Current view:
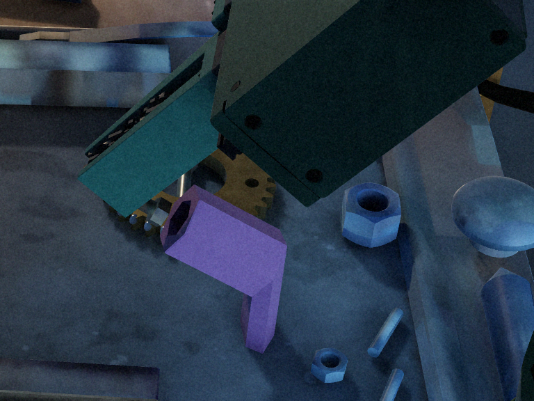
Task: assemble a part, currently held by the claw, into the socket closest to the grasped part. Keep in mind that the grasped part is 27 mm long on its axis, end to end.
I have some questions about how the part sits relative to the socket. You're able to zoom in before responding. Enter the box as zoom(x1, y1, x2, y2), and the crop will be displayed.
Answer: zoom(100, 170, 200, 270)
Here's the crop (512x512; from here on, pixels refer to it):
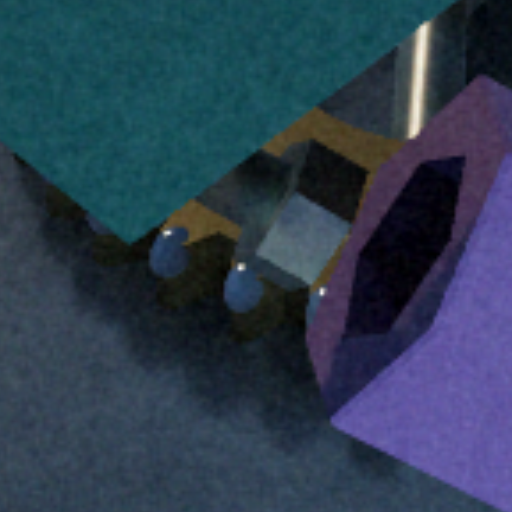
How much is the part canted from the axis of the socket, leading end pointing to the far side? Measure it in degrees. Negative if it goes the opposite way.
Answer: -5
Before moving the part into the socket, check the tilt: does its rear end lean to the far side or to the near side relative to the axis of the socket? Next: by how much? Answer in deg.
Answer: far side, 5°
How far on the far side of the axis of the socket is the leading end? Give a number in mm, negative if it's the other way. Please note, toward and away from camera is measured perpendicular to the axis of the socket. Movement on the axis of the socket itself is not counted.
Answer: +2.3
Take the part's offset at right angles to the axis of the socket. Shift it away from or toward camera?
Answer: Toward
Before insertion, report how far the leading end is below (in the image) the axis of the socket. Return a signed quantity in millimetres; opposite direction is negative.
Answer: +1.5
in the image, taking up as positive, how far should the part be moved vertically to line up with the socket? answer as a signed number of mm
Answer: +1.5 mm
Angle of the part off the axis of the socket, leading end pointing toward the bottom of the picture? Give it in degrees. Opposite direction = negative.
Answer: +2
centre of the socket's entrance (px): (403, 246)
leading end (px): (328, 231)
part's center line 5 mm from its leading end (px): (271, 198)
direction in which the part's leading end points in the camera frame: [0.83, 0.48, 0.29]
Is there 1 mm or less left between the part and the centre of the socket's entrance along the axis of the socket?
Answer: no
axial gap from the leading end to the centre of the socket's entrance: 5.0 mm
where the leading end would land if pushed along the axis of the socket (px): (385, 260)
